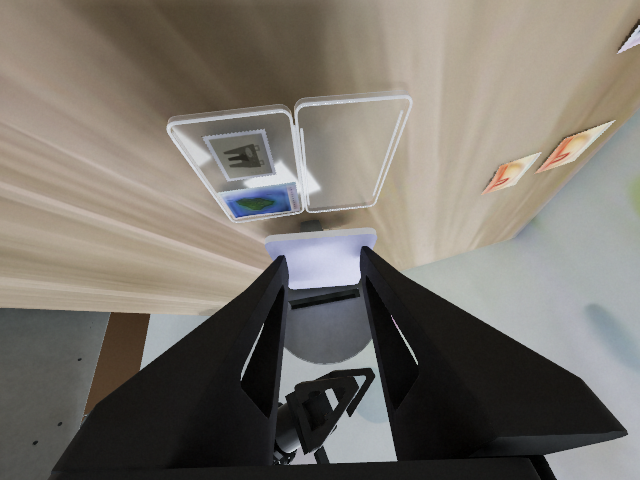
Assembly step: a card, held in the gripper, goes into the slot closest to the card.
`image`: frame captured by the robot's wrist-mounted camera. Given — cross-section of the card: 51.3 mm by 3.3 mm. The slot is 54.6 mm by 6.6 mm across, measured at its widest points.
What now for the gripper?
Turn the card 6 deg anticlockwise, as seen from its tail end. Move the card 9.9 mm toward the bottom of the picture. Then push it straight in.
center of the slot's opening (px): (324, 299)
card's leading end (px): (323, 284)
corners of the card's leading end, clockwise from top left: (292, 285), (355, 280), (355, 284), (292, 289)
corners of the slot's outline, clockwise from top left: (287, 301), (358, 288), (360, 296), (288, 310)
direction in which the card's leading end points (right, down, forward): [0.04, 0.48, 0.87]
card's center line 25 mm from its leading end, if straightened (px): (324, 274)
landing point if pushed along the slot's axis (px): (323, 286)
